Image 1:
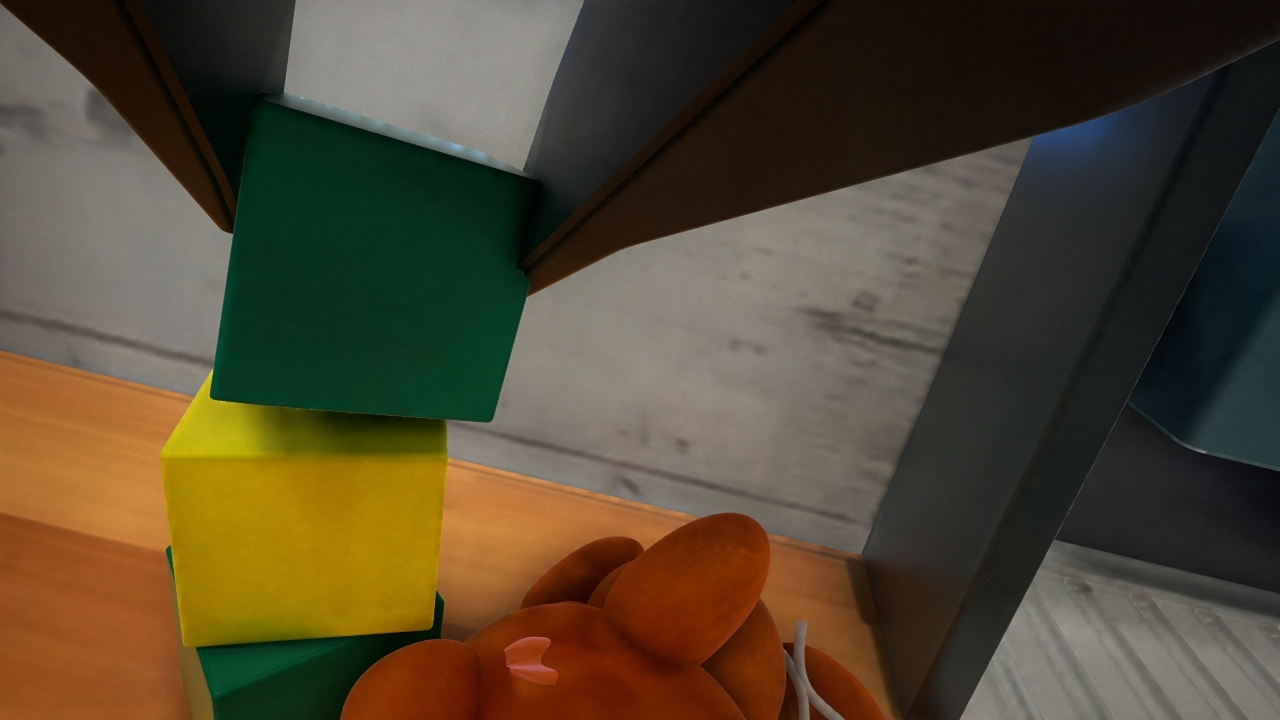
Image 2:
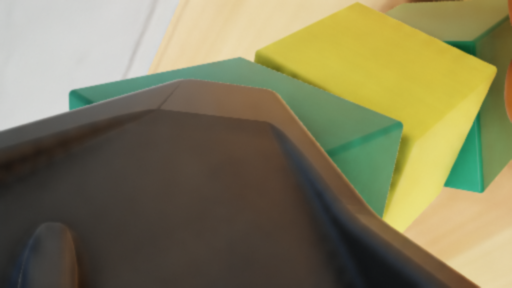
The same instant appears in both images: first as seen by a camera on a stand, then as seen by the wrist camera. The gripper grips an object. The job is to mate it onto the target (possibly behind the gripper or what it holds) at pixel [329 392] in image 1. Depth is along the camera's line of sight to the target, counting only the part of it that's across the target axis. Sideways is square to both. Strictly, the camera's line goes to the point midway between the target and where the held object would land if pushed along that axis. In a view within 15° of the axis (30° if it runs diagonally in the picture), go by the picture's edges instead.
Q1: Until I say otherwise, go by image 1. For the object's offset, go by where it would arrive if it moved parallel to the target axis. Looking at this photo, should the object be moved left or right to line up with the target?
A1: It should be moved left.
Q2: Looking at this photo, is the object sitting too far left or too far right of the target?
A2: It's sitting too far right.
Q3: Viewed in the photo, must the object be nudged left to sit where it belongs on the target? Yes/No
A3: Yes
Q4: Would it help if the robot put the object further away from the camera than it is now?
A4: Yes
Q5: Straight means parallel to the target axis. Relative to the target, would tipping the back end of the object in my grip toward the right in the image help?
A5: No
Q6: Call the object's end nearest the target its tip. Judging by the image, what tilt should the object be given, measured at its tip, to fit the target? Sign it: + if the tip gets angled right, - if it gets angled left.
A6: 9°
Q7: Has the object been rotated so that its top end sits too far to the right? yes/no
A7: yes
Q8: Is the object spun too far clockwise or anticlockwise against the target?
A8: anticlockwise
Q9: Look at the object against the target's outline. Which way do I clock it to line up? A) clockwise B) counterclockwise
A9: A
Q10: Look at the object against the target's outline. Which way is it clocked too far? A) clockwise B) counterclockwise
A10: B
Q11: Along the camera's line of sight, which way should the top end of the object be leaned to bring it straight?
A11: Toward the camera
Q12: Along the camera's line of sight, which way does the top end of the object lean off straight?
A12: Away from the camera
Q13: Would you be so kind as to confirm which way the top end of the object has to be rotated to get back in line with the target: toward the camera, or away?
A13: Toward
